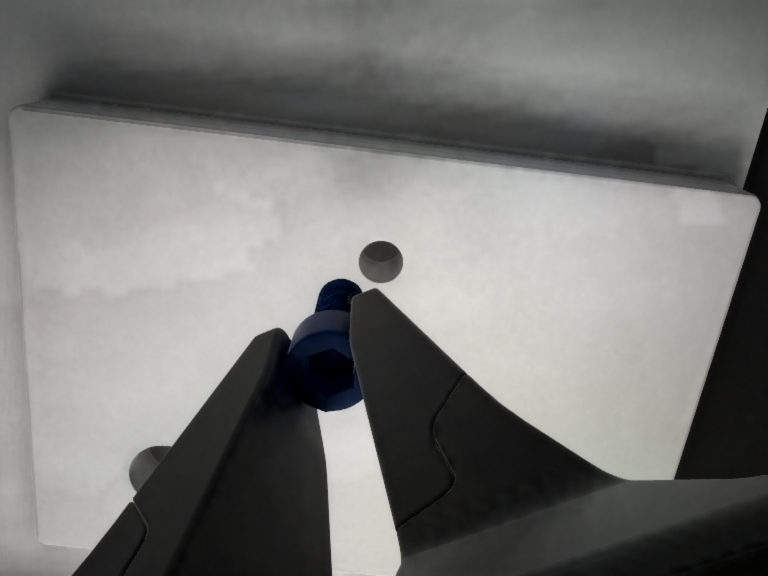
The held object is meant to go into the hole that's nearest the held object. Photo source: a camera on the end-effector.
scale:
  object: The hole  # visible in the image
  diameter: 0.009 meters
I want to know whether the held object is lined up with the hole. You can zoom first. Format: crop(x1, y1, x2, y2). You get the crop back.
crop(220, 130, 450, 360)
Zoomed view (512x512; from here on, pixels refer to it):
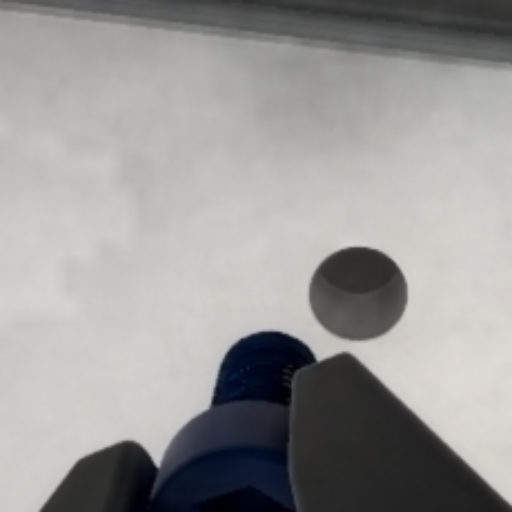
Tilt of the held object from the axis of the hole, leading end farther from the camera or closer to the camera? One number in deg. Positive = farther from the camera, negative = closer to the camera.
0
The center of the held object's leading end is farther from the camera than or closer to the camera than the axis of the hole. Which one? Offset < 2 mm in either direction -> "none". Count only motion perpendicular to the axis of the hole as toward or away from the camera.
none
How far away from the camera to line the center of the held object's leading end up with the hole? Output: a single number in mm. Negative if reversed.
0.0
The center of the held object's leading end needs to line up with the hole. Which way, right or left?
Right
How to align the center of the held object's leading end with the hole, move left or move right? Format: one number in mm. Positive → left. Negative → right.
-7.0
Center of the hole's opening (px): (358, 294)
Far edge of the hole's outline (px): (354, 339)
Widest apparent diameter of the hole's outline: 96 px
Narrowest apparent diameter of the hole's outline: 92 px
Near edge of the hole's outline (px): (362, 247)
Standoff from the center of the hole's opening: 22.6 mm
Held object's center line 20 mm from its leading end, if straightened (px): (253, 484)
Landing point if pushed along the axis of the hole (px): (283, 288)
